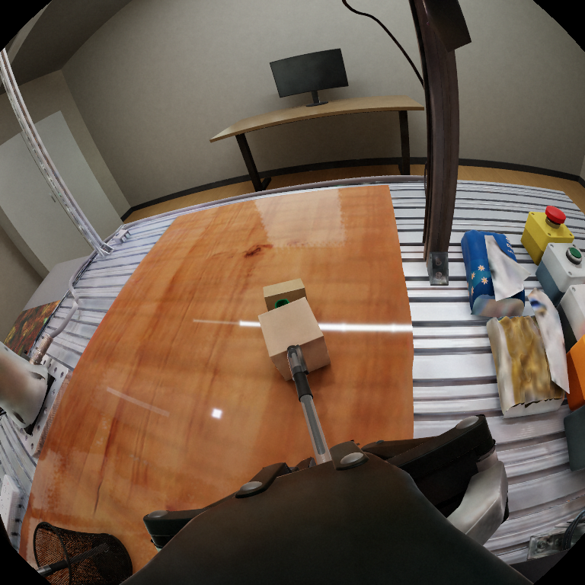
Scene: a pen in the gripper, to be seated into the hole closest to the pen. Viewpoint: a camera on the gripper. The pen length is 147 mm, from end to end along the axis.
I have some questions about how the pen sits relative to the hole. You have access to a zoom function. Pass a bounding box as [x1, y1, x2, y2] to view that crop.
[230, 270, 350, 390]
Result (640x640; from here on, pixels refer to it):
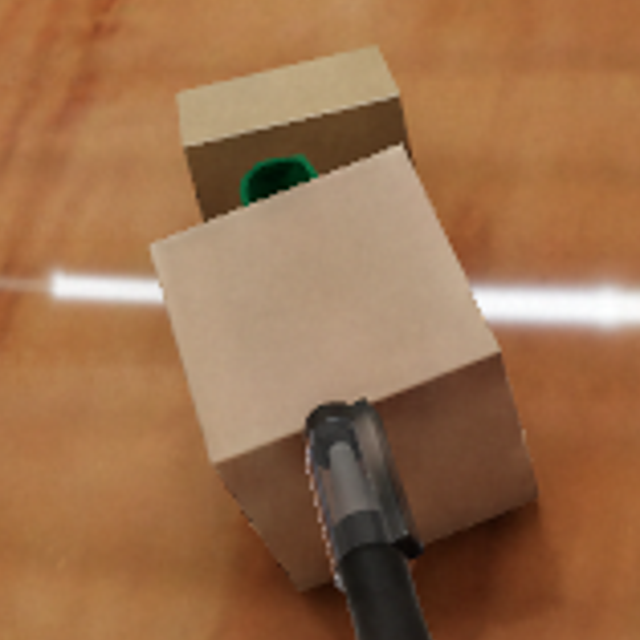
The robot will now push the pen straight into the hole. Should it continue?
Yes. It's lined up and straight, so push it straight in.
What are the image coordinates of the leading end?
[338, 420]
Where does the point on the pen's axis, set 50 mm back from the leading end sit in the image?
[392, 607]
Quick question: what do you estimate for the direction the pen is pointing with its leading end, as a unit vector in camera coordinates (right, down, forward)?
[-0.16, -0.41, 0.90]
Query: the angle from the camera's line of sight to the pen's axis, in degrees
38°
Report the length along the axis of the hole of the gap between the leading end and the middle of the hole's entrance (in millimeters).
97 mm
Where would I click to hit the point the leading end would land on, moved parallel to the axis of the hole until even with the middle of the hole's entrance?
[279, 186]
